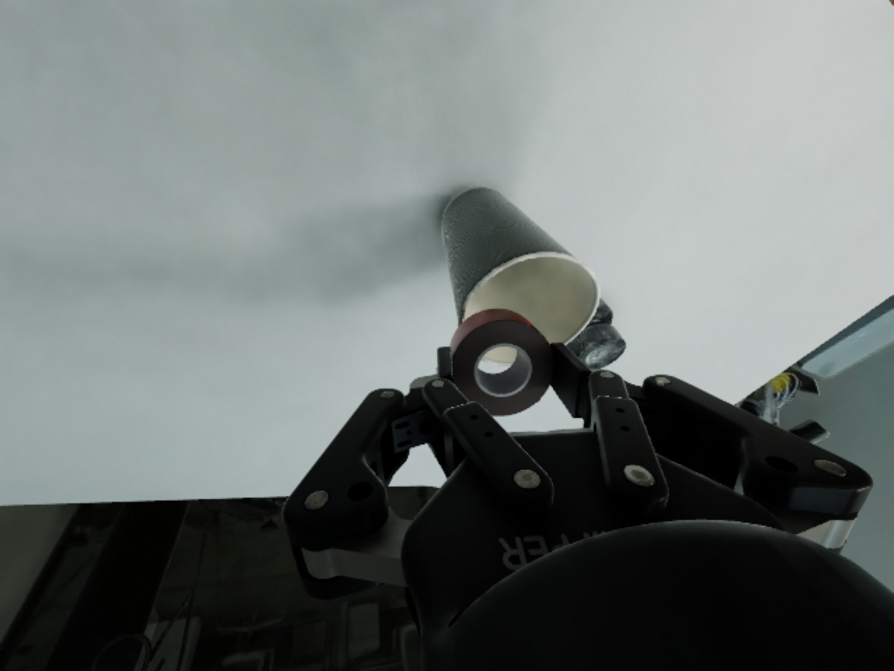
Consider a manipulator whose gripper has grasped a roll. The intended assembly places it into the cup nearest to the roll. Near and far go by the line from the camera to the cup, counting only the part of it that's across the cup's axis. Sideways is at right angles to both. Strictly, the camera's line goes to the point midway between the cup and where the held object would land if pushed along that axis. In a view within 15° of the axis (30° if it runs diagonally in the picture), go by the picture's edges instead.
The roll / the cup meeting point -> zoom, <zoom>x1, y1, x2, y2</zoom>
<zoom>330, 60, 720, 450</zoom>
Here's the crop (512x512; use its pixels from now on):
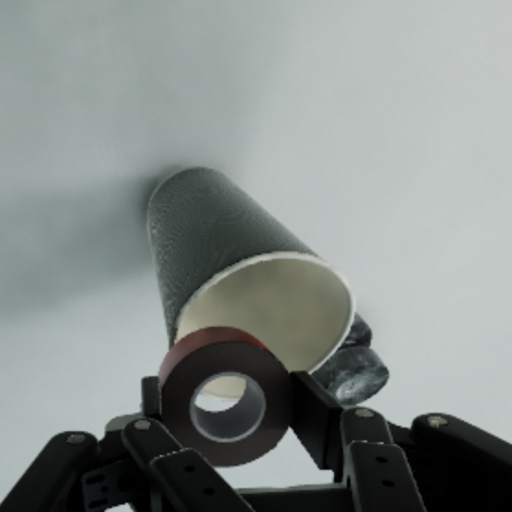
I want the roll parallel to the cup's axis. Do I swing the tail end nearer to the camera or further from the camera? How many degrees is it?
27 degrees further
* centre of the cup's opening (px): x=262, y=336
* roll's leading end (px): x=217, y=385
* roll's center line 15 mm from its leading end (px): x=223, y=398
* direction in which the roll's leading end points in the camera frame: [-0.03, -0.30, 0.95]
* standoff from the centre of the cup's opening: 18.0 mm
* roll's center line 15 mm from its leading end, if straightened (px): x=227, y=410
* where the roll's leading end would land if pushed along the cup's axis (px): x=206, y=357
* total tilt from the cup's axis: 27 degrees
